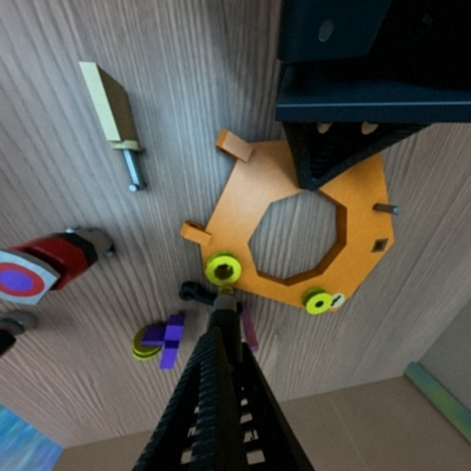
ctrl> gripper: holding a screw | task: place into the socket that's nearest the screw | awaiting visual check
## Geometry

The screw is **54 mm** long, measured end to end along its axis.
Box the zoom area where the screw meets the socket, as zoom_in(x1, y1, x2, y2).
zoom_in(190, 240, 290, 340)
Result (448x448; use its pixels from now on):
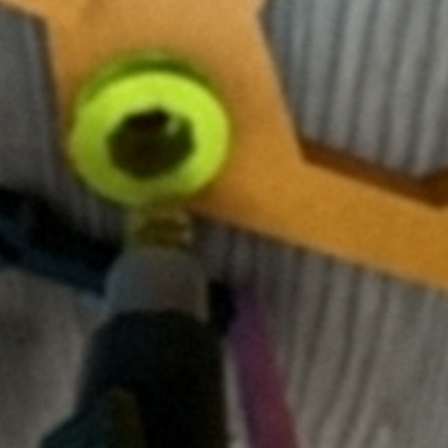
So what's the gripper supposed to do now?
Tilt the screw's back end 6° to the right and 5° nearer to the camera, pivoting on its leading end. Then push it straight in.
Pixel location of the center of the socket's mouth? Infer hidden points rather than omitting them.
[151, 144]
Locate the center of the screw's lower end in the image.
[159, 206]
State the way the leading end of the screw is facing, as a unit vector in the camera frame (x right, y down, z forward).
[-0.03, -0.46, 0.89]
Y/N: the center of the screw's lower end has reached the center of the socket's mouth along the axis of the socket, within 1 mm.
No
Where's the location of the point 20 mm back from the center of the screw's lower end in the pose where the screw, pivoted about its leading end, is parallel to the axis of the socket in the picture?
[168, 295]
